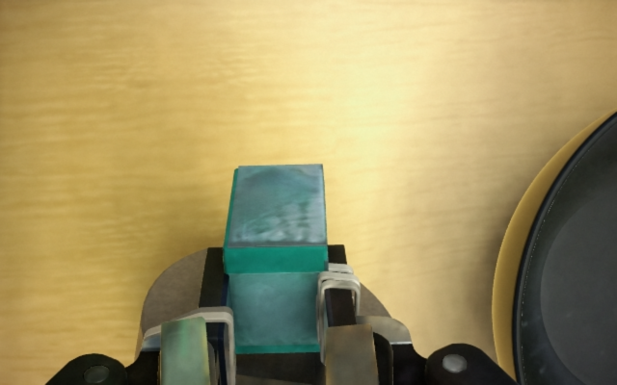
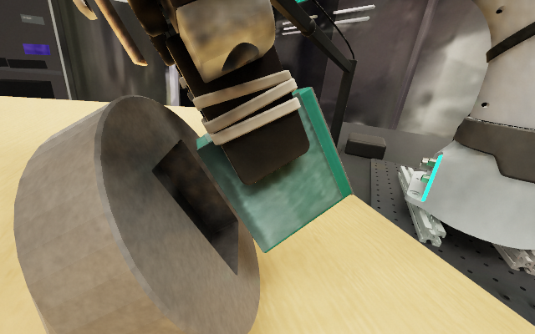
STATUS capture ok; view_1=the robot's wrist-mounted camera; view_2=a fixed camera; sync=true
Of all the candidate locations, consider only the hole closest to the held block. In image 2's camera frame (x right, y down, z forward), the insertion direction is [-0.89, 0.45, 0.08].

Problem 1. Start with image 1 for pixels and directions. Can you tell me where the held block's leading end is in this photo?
(283, 306)
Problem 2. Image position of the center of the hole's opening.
(277, 325)
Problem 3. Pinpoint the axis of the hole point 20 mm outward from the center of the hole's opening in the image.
(291, 275)
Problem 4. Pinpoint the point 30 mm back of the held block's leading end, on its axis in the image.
(278, 224)
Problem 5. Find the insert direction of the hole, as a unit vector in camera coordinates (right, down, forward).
[-0.24, 0.82, 0.53]
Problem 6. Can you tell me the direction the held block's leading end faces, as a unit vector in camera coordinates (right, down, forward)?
[0.03, 0.84, 0.54]
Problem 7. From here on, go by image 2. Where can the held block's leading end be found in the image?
(227, 193)
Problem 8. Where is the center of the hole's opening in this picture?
(207, 203)
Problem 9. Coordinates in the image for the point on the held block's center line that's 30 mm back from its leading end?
(298, 149)
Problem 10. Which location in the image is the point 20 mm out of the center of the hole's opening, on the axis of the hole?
(258, 177)
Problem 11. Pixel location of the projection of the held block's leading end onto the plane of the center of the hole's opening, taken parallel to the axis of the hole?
(207, 203)
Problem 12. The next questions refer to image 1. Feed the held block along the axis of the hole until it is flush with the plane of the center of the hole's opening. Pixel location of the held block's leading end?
(277, 325)
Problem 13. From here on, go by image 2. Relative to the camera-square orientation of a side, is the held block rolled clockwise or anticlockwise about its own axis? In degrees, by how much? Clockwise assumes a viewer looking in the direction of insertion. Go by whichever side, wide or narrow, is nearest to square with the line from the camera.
anticlockwise, 21 degrees
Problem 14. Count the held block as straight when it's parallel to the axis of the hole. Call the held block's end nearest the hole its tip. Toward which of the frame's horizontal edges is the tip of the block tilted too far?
Toward the bottom edge
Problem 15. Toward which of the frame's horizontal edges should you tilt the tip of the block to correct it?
Toward the top edge
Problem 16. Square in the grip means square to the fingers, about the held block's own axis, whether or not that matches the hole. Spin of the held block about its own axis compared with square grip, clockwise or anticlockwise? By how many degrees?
clockwise, 1 degree
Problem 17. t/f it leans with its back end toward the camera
false
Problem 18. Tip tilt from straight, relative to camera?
14° toward the camera.
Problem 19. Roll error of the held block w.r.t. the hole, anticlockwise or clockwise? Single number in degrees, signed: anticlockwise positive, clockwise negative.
-2
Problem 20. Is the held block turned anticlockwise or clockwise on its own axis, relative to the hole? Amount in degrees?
clockwise, 2 degrees
